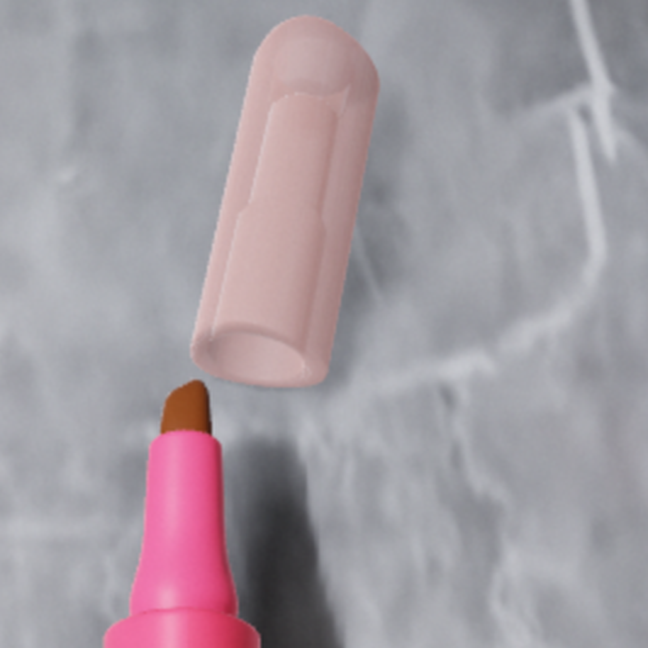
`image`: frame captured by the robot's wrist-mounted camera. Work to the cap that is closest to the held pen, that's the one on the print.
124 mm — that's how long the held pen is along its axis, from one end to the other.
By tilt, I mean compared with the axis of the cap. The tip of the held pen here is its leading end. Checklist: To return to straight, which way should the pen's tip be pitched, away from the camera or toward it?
The tip should be pitched 5° toward the camera.
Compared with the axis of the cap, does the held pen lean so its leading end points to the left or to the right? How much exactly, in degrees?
Left, 10°
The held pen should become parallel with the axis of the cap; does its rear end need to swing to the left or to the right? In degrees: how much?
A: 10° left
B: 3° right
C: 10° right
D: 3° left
A
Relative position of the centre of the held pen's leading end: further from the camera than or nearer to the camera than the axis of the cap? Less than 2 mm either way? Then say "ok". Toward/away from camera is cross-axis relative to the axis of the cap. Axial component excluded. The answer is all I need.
Nearer
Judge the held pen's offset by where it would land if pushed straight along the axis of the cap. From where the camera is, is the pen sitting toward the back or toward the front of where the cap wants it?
front
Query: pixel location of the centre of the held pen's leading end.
(191,379)
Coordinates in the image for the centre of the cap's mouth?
(255,359)
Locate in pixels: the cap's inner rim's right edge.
(302,369)
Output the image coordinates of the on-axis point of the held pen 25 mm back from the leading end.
(188,616)
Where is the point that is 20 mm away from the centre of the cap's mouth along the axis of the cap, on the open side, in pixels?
(220,532)
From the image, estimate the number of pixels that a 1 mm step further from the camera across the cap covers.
4.0
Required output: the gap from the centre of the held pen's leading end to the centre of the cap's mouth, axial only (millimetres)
7.6 mm
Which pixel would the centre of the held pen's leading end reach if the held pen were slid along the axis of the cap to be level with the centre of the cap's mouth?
(205,308)
